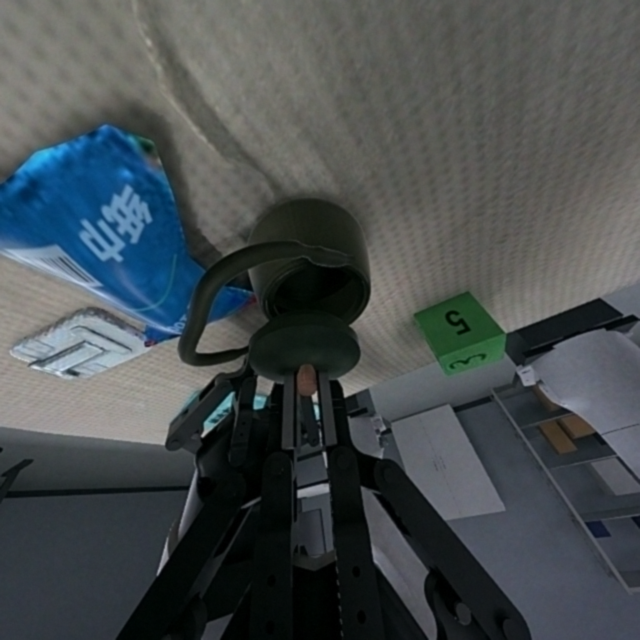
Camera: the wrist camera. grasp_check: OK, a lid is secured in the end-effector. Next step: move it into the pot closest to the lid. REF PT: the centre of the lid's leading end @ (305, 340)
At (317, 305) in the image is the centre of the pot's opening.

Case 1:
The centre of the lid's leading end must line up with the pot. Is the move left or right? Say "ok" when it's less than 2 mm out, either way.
Right

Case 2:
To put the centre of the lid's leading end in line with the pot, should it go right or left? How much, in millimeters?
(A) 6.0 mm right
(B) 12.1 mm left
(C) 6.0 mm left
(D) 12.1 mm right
D

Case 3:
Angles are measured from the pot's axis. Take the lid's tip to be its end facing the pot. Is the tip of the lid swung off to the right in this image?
Yes.

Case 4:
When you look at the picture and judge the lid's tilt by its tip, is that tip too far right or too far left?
The tip is too far right.

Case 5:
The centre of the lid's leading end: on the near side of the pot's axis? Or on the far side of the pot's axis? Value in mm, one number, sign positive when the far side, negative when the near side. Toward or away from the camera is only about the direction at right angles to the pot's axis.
4.3

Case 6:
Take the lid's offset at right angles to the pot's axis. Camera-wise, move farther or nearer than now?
Nearer

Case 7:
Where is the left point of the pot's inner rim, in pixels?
(267, 314)

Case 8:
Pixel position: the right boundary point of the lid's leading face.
(349, 335)

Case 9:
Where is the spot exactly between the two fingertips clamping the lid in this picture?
(307, 389)

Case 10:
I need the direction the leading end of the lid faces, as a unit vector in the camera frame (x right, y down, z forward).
[-0.08, -0.75, 0.66]

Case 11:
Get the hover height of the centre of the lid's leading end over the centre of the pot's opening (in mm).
23.6 mm

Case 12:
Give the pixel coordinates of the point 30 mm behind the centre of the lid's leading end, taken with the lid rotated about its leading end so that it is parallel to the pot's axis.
(311, 384)

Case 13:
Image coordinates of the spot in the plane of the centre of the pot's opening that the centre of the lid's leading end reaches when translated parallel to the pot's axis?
(301, 313)
